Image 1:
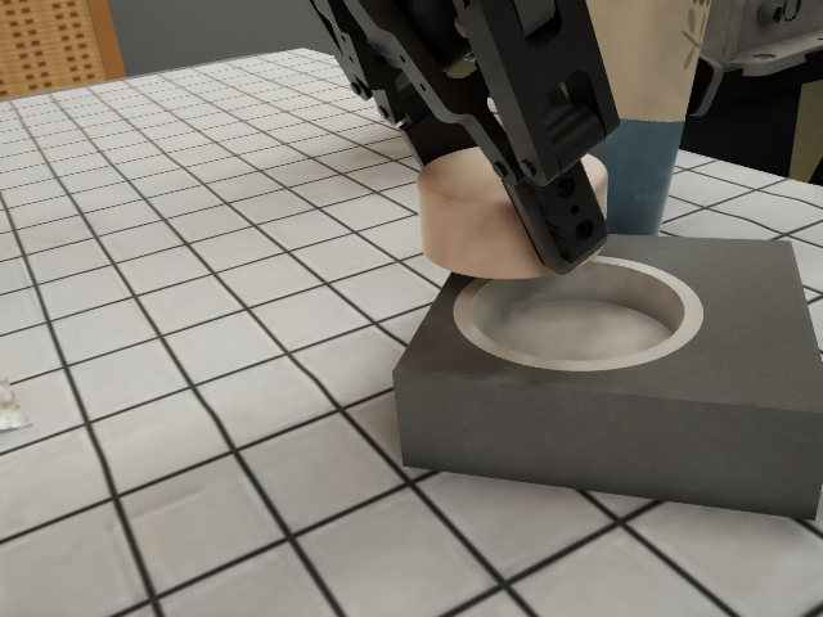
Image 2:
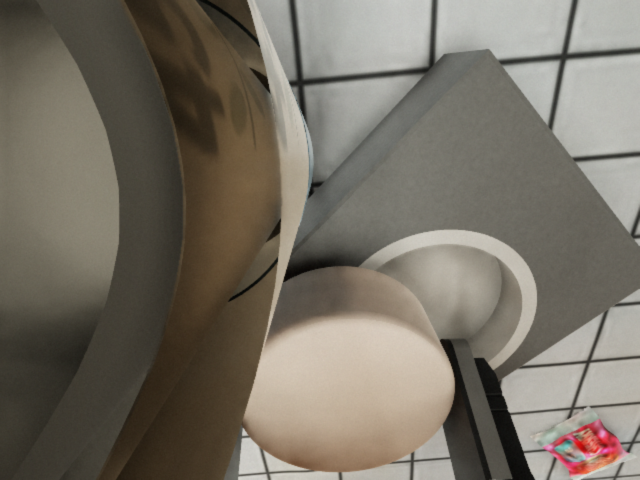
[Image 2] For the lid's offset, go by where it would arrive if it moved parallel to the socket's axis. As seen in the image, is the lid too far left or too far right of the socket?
Too far left
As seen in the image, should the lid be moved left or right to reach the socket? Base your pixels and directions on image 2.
Right
